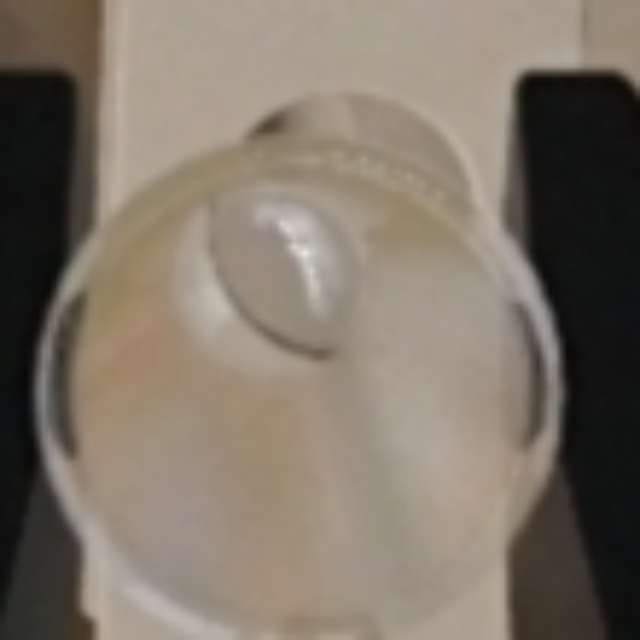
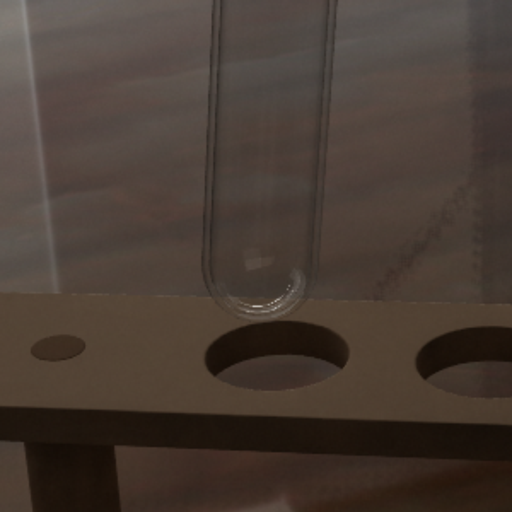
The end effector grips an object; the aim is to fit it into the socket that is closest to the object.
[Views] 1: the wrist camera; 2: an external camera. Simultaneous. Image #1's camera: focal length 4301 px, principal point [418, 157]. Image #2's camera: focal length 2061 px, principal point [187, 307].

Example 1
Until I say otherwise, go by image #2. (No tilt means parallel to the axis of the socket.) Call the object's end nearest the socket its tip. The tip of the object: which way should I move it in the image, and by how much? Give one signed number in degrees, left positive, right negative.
-6°
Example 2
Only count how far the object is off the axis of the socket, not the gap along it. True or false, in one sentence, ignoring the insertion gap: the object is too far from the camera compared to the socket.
True, it is too far from the camera.
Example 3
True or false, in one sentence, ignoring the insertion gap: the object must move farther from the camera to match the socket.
False, it must not move farther from the camera.
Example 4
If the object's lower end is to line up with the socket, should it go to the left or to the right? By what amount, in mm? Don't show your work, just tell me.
2 mm right
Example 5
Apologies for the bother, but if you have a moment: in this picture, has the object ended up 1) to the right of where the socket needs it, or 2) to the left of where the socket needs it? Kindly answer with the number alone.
2
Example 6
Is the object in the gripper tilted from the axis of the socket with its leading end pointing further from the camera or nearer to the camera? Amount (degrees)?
1 deg nearer
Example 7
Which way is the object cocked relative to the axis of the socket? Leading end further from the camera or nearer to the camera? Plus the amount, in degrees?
1 deg nearer
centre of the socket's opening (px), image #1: [346, 226]
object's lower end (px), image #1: [270, 277]
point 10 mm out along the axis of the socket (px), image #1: [354, 242]
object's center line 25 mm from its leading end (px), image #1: [272, 285]
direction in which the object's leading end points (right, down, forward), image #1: [-0.04, 0.01, 1.00]
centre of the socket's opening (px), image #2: [277, 354]
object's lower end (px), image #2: [257, 316]
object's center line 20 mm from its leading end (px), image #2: [264, 183]
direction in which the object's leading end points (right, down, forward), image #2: [-0.04, 0.90, 0.44]
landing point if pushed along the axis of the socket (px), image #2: [258, 334]
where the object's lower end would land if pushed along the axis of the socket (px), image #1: [268, 272]
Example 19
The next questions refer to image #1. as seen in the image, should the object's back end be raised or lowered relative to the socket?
it should be lowered.
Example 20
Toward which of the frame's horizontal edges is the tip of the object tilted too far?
Toward the bottom edge
